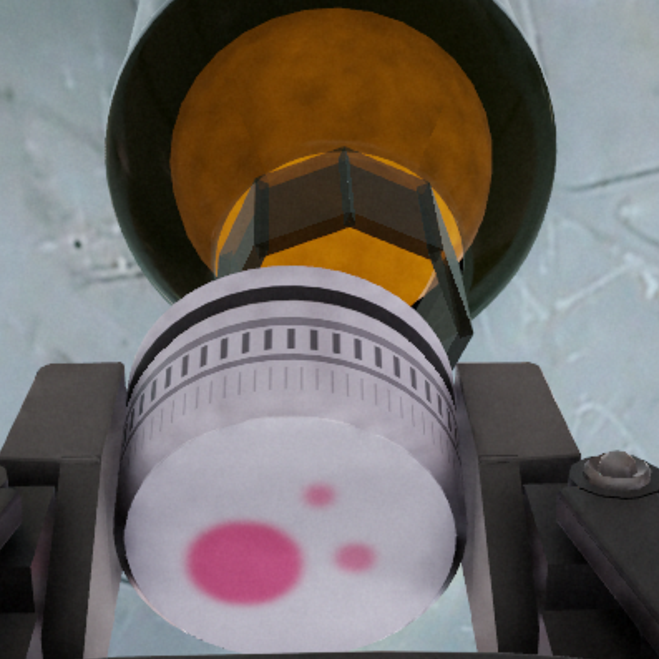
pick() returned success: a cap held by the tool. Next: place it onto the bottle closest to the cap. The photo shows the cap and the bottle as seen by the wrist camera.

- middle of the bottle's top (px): (343, 329)
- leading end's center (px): (291, 402)
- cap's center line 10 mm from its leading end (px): (291, 476)
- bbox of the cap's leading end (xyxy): [127, 265, 454, 522]
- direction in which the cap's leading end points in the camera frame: [-0.01, -0.63, 0.77]
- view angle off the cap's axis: 38.4°
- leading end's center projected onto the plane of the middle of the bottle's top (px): (290, 362)
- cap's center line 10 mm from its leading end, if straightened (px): (292, 465)

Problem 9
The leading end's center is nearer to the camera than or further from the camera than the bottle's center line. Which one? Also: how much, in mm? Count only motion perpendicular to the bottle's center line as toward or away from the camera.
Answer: 3.3 mm further

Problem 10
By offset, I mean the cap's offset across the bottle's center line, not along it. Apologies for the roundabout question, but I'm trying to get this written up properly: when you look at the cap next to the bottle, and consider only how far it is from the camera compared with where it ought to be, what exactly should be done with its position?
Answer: Move it closer to the camera

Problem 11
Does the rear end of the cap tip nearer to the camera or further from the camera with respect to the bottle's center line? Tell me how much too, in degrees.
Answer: 6.6° further

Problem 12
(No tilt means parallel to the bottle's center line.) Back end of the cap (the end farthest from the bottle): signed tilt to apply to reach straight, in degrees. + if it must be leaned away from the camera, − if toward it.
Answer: -6.6°

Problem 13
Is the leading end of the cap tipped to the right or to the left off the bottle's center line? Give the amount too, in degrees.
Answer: 1.1° right

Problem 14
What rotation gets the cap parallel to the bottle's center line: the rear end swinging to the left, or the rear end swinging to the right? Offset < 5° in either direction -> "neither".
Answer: neither
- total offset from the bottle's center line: 6.0 mm
